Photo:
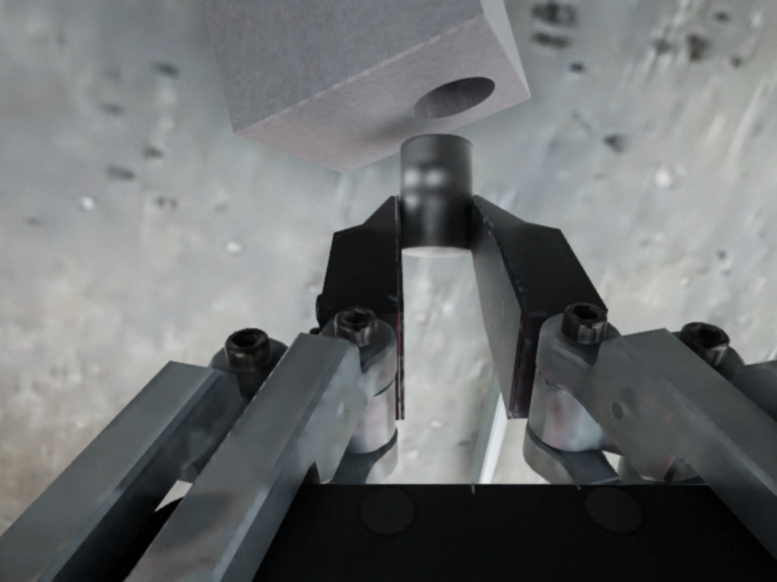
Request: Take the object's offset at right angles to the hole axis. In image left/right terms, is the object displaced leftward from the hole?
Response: Yes
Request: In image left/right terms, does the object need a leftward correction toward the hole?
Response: No
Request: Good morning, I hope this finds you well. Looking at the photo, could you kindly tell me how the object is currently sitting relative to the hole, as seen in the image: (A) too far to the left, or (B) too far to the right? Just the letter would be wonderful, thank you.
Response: A
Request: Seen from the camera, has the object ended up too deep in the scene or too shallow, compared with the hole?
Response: Too deep
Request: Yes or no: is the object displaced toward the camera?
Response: No
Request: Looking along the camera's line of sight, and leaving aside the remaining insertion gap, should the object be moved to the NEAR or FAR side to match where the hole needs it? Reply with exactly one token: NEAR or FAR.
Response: NEAR
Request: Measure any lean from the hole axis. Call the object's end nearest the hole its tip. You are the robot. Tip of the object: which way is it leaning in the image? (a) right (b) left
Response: a
